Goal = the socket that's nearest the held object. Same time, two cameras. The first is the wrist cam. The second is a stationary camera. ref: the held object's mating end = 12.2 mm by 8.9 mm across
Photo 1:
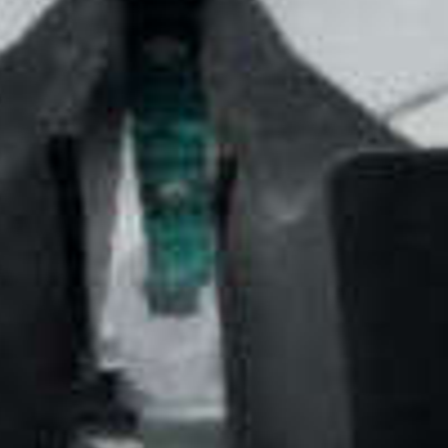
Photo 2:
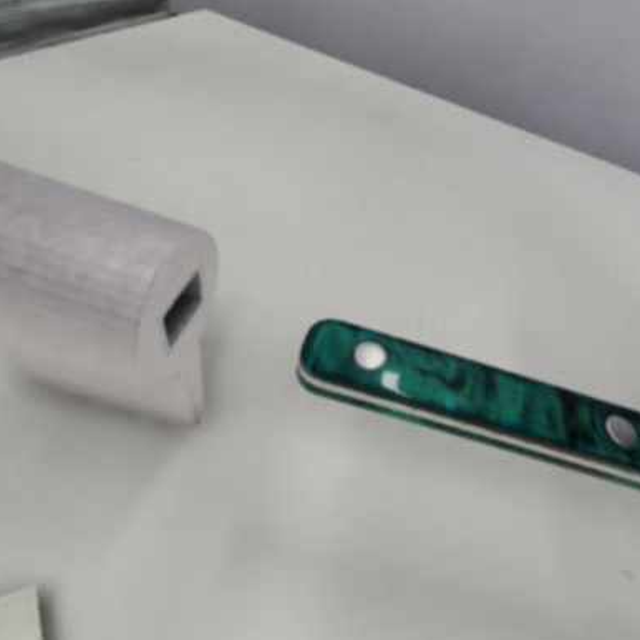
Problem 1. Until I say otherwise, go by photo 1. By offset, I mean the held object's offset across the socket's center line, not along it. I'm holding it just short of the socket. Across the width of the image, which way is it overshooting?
To the right.
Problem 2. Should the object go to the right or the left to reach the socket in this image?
The left
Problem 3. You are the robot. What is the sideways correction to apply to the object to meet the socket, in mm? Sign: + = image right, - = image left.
-3.0 mm
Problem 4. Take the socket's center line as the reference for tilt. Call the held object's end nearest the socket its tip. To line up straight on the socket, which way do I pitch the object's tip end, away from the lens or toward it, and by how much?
Toward the lens, 2.3°
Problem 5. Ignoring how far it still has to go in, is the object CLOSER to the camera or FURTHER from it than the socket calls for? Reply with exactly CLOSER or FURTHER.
CLOSER
